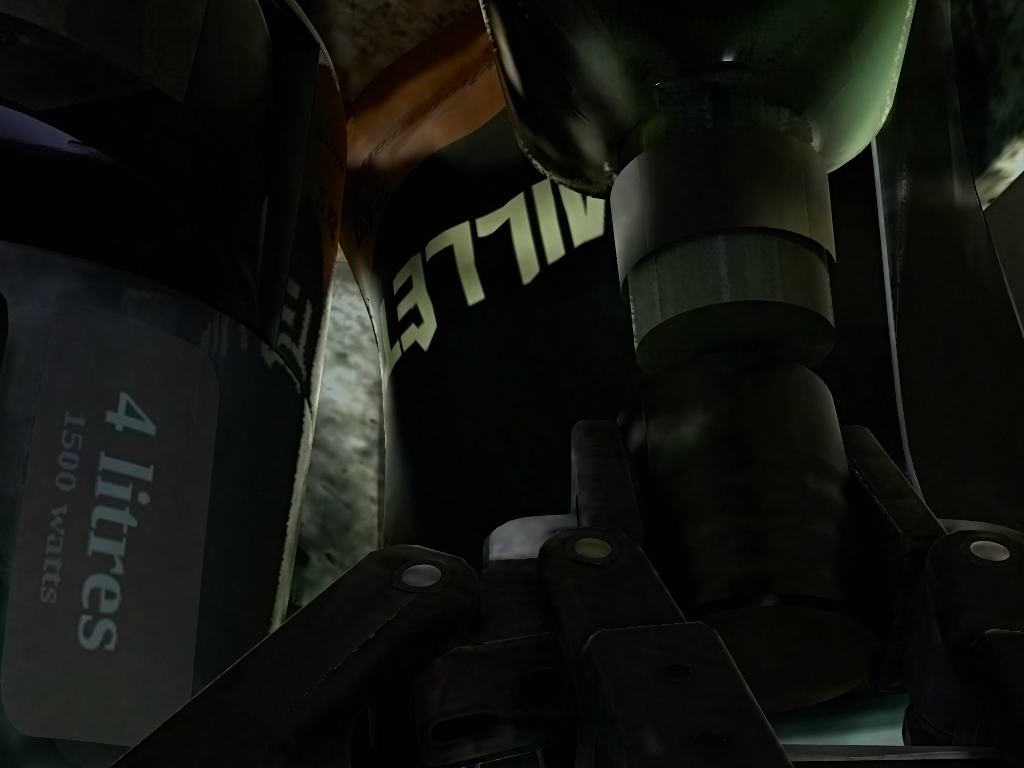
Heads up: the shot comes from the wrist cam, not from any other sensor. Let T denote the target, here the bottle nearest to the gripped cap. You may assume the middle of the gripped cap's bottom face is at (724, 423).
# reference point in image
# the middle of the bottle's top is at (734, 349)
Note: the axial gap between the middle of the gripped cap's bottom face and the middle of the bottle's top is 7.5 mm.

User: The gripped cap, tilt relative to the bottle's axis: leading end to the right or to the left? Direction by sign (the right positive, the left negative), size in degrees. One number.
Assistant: -2
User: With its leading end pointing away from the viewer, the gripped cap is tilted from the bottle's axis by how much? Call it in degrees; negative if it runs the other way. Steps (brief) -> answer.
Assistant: If it were straight, the gripped cap would be seen about 67° from end-on
It's seen about 52° from end-on
Its rear end leans 67 - 52 = 15° toward the viewer, so its leading end points away from the viewer
Final answer: +15
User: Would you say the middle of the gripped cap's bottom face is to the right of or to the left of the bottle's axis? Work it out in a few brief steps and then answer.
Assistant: Leading end at (724, 423), bottle at (734, 349)
Gap along the axis ≈ 7.5 mm
Pushed straight on, it lands at (719, 376)
Its miss has a component of 17.7 px to the left
Scale that way ≈ 7.14 px/mm
Offset = 17.7 / 7.14 = 2.5 mm
Final answer: Left
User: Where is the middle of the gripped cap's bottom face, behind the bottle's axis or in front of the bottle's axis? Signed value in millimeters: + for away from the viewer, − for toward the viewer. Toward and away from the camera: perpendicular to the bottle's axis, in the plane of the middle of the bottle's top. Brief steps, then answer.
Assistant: Leading end at (724, 423), bottle at (734, 349)
Gap along the axis ≈ 7.5 mm
Pushed straight on, it lands at (719, 376)
Its miss has a component of 25.1 px away from the viewer
Scale that way ≈ 3.1 px/mm
Offset = 25.1 / 3.1 = 8.1 mm
Final answer: +8.1
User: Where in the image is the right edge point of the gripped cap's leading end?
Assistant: (834, 410)
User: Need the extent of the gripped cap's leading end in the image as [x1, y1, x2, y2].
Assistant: [616, 351, 834, 485]
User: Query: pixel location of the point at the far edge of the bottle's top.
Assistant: (738, 391)
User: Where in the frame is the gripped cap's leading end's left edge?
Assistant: (617, 436)
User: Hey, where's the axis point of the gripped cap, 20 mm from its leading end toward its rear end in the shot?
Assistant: (741, 542)
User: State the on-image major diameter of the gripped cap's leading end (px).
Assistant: 219 px
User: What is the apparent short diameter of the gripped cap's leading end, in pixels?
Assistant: 132 px
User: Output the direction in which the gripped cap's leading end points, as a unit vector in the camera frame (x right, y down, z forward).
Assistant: [0.01, -0.76, 0.65]
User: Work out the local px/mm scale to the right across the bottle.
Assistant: 7.3
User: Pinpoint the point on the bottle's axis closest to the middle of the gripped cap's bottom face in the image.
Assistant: (739, 398)
